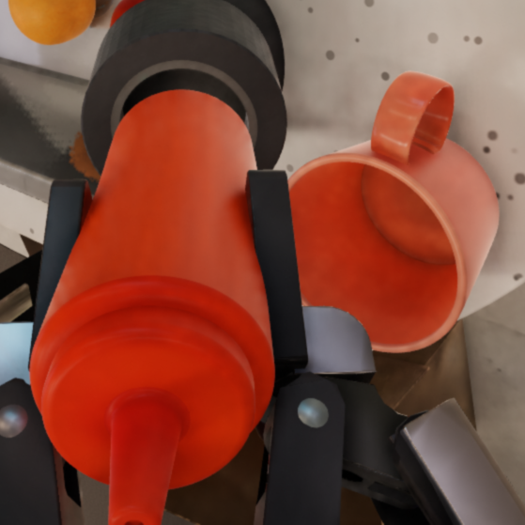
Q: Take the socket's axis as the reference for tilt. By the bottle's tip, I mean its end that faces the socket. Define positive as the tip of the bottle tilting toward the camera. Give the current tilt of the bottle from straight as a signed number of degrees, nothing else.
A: -4

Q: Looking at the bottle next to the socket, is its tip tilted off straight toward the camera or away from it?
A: Its tip is tilted off away from the camera.

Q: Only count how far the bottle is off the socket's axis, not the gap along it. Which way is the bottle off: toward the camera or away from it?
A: Toward the camera, 5.9 mm.

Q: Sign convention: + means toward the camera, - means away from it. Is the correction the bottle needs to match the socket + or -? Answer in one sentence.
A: The correction is -.

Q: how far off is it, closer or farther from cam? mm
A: closer, 5.9 mm
